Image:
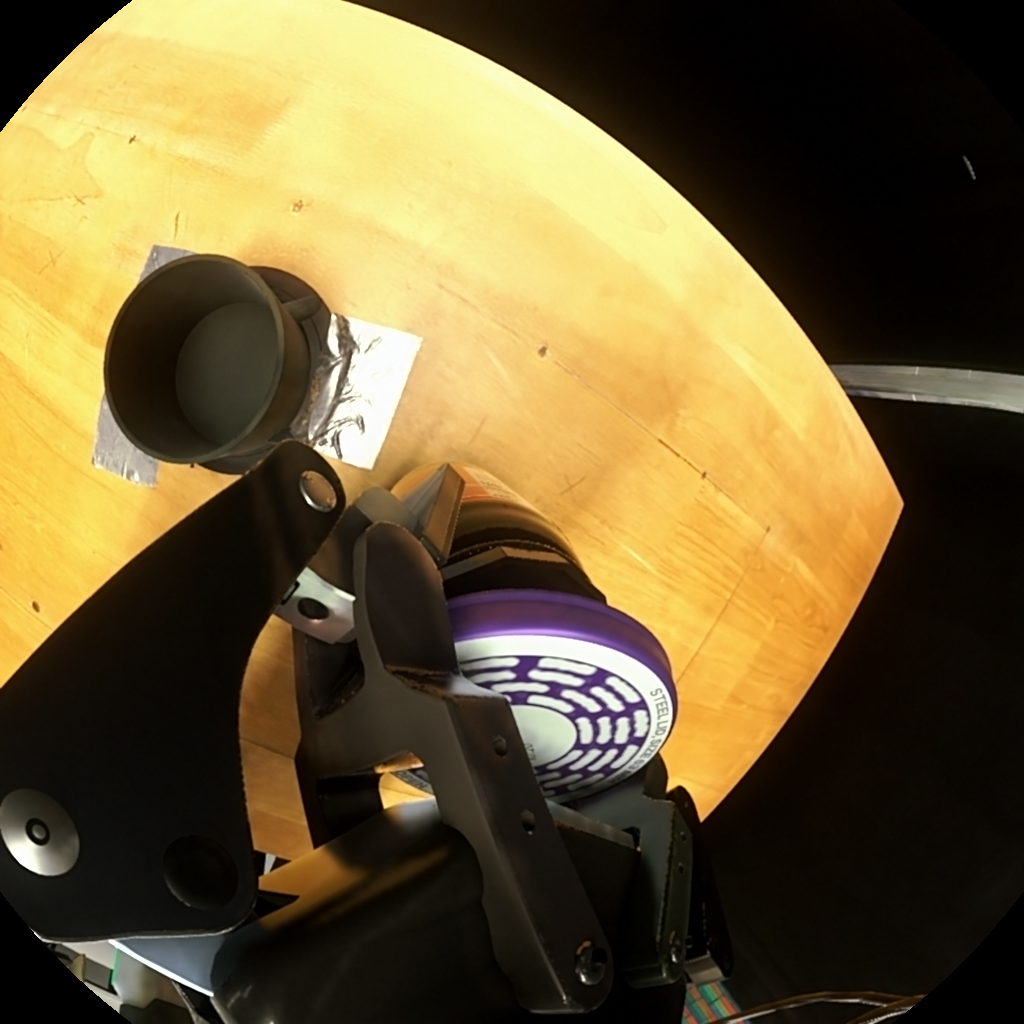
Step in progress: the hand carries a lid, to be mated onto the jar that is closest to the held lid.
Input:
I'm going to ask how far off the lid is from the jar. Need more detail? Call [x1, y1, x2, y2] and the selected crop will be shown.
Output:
[240, 260, 820, 840]
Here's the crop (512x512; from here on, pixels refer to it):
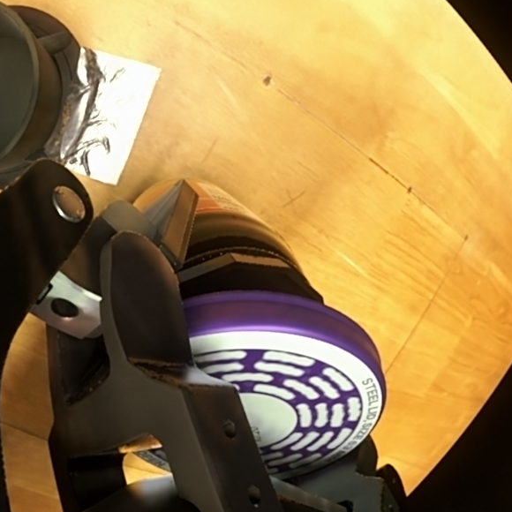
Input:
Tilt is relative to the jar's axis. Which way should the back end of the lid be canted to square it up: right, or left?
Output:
It should be canted right.
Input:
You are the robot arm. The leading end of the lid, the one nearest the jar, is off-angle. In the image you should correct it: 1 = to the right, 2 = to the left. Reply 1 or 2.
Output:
2
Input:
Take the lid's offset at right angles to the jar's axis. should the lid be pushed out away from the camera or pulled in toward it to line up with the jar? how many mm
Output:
pushed out away from the camera, 5.2 mm
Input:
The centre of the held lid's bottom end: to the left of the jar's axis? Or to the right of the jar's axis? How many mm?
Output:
3.7 mm left
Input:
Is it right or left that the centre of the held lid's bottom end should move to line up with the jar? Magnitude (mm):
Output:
3.7 mm right
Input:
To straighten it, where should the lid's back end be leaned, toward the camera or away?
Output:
It should be leaned toward the camera.
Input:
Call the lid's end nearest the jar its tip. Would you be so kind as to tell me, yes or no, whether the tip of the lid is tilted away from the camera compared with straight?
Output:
No
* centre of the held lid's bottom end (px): (243, 398)
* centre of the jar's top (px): (239, 356)
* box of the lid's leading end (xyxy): [103, 288, 381, 460]
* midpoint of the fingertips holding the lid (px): (244, 279)
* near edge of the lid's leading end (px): (186, 296)
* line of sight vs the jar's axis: 38 degrees
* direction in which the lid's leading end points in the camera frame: [-0.02, -0.46, 0.89]
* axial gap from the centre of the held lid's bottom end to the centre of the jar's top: 22.6 mm
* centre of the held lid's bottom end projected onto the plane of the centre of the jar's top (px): (221, 349)
